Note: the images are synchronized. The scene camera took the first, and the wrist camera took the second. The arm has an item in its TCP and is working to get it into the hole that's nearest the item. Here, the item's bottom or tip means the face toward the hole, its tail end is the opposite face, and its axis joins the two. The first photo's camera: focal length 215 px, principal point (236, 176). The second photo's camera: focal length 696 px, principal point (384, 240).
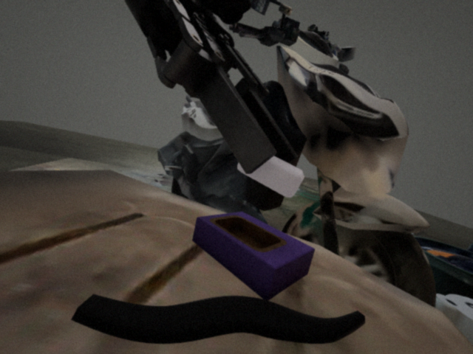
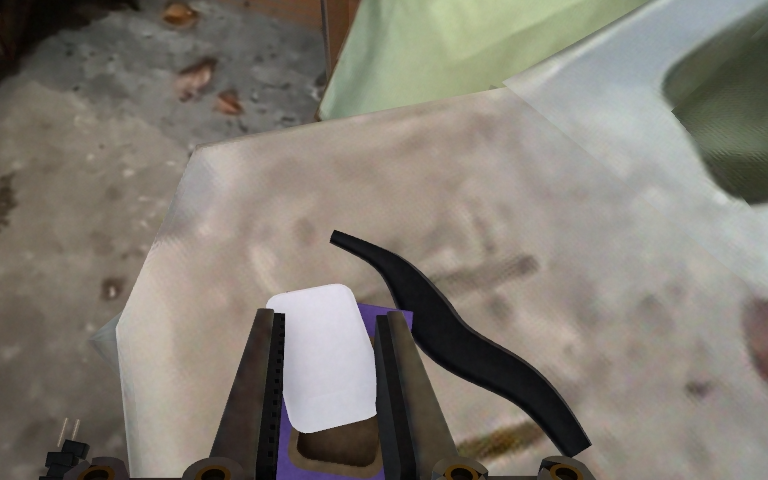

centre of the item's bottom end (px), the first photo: (265, 181)
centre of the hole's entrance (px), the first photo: (246, 230)
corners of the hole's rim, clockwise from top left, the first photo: (211, 220), (238, 216), (283, 241), (258, 250)
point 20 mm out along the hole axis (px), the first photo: (253, 201)
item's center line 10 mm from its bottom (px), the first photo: (272, 168)
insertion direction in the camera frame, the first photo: [-0.21, 0.96, 0.15]
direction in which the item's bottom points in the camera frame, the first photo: [-0.40, 0.87, 0.30]
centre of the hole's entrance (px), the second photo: (344, 400)
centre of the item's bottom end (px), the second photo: (321, 368)
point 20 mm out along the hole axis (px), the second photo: (347, 384)
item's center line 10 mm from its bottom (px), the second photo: (323, 350)
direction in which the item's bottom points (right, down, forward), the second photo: [-0.11, 0.66, 0.74]
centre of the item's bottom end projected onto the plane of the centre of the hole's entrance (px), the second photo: (319, 398)
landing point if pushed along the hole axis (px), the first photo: (254, 228)
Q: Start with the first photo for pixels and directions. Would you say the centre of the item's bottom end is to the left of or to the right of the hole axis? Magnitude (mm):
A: 4.5 mm right
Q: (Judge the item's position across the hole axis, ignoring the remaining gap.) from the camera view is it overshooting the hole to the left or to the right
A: to the right
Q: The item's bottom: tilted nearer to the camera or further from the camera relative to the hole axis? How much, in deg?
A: 7.2° further
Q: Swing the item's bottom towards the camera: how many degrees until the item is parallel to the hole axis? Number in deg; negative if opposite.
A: 7.2
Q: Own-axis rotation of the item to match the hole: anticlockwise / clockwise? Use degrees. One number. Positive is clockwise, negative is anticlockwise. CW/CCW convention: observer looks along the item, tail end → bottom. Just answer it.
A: 23.8
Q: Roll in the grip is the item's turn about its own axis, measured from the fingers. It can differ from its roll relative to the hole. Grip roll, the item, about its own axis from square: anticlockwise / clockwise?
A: anticlockwise
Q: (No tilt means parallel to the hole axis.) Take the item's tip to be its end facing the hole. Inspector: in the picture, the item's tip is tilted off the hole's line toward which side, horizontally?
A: Left
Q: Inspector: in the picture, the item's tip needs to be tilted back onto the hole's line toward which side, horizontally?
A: Right
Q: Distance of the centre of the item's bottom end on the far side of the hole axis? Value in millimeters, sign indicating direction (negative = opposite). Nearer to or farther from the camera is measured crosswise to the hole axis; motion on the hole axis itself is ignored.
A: 7.1
